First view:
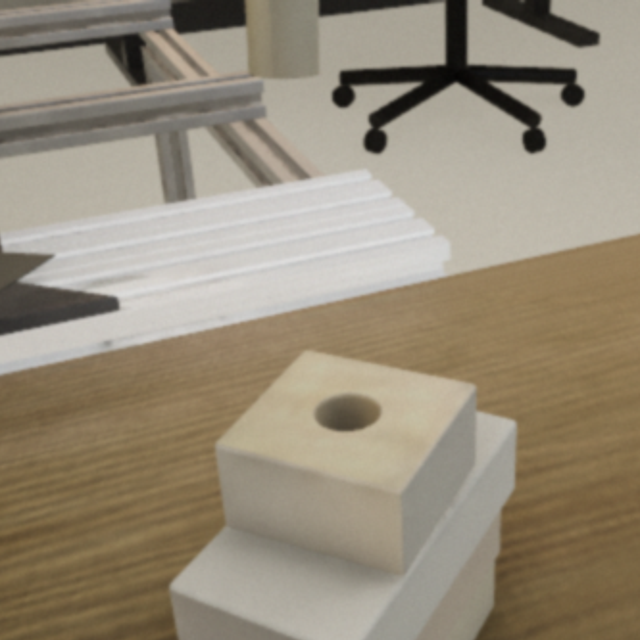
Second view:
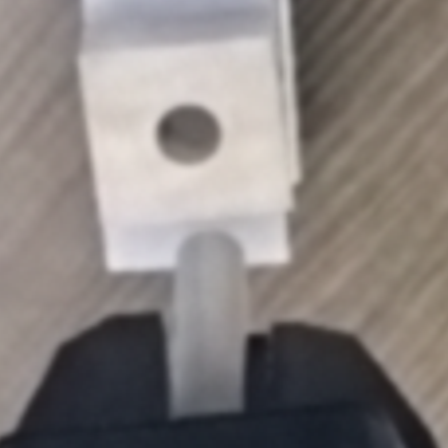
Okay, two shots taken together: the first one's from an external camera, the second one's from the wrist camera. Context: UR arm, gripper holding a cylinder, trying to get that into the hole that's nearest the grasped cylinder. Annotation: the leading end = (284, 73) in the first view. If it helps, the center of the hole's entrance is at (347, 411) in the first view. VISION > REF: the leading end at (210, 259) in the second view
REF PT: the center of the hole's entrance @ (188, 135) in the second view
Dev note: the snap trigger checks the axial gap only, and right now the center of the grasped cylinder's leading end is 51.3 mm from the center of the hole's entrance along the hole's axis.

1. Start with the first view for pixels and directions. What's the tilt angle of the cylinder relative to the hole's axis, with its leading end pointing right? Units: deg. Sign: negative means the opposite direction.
-3

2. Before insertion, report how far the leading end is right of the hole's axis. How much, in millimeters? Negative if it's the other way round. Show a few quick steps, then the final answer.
Leading end at (284, 73), hole at (347, 411)
Gap along the axis ≈ 51.3 mm
Pushed straight in, it lands at (312, 417)
Its miss has a component of 35.1 px left
Scale that way ≈ 6.79 px/mm
Offset = 35.1 / 6.79 = 5.2 mm
Answer: -5.2

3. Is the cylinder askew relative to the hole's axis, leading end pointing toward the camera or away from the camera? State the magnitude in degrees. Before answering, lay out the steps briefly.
If it were straight, the cylinder would be seen about 74° from end-on
It's seen about 81° from end-on
Its tail end leans 81 - 74 = 7° away from the camera, so its leading end points toward the camera
Answer: 7° toward

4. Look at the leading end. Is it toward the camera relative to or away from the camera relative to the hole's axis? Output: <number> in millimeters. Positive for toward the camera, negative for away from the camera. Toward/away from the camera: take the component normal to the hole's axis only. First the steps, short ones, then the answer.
The first view: leading end at (284, 73), hole at (347, 411)
The second view: leading end at (210, 259), hole at (188, 135)
Let g be the gap along the axis, d the offset away from the first view's camera, and s the offset to the right in the first view
s ≈ -5.2 mm
In the first view it looks 42.2 mm out along the axis: 0.83 g + 0.55 d + 0.01 s = 42.2
In the second view it looks 3.4 mm across the axis (right is positive): 0.62 d - 0.78 s = 3.4
Solving: g = 51.6 mm, d = -1.1 mm
Answer: 1.1

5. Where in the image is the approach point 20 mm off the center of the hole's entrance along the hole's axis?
(340, 291)

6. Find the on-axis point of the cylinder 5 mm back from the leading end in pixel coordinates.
(282, 31)

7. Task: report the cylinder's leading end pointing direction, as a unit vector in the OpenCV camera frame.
[-0.01, 0.92, 0.39]

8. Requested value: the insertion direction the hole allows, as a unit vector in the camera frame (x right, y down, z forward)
[0.02, 0.87, 0.50]

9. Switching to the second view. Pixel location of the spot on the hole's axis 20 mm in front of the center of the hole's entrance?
(186, 188)

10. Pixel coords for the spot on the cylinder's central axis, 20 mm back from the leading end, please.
(213, 354)

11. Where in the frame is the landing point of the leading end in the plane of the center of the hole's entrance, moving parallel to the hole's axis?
(212, 111)

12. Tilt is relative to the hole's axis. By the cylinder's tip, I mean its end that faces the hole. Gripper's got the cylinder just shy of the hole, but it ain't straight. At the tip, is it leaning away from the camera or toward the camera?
Toward

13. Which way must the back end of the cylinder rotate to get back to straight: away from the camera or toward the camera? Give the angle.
Toward the camera, 7°

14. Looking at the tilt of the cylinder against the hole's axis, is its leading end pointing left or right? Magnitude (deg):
2° left
